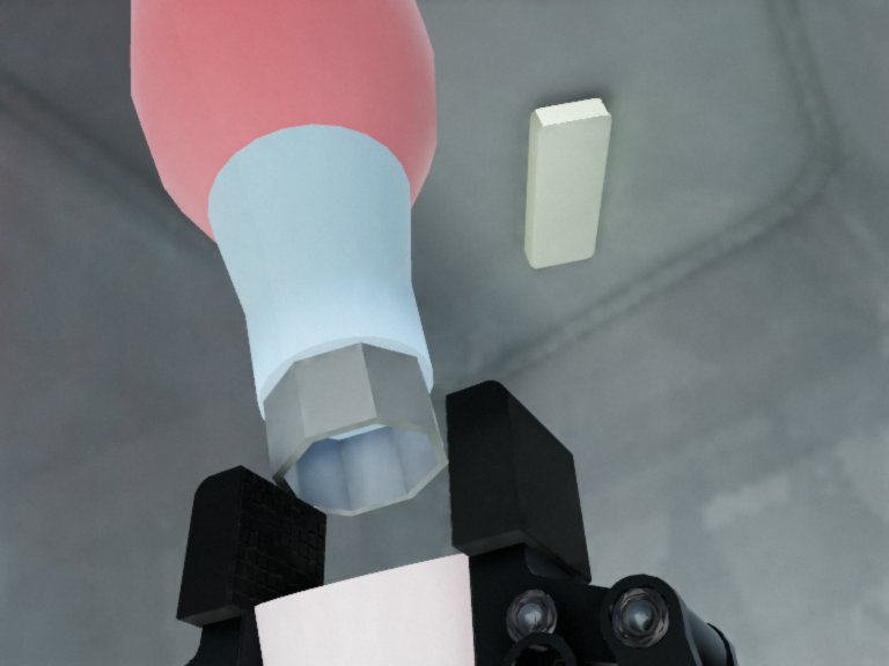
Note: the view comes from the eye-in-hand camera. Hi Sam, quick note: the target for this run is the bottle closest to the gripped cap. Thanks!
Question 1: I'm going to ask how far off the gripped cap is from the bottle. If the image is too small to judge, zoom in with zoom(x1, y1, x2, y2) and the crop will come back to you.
zoom(30, 196, 500, 666)
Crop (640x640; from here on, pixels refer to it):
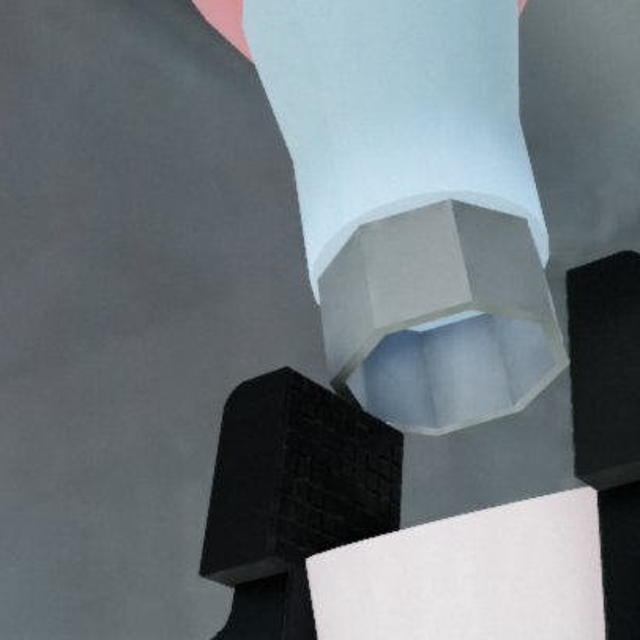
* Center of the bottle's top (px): (453,372)
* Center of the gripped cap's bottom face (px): (482,518)
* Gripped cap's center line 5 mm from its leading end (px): (494,578)
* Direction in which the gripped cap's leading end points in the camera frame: [-0.23, -0.93, 0.29]
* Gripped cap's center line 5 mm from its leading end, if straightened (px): (493,573)
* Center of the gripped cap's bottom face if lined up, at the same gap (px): (489,555)
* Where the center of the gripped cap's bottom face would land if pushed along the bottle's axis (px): (445,329)

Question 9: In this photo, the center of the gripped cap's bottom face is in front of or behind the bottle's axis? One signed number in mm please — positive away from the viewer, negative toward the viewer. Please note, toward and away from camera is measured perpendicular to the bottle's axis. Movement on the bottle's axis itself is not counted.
-8.1

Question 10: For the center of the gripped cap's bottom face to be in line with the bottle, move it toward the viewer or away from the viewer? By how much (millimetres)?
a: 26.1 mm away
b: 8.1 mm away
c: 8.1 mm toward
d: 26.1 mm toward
b

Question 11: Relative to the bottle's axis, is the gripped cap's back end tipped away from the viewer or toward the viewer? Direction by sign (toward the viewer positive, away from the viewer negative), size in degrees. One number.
-22
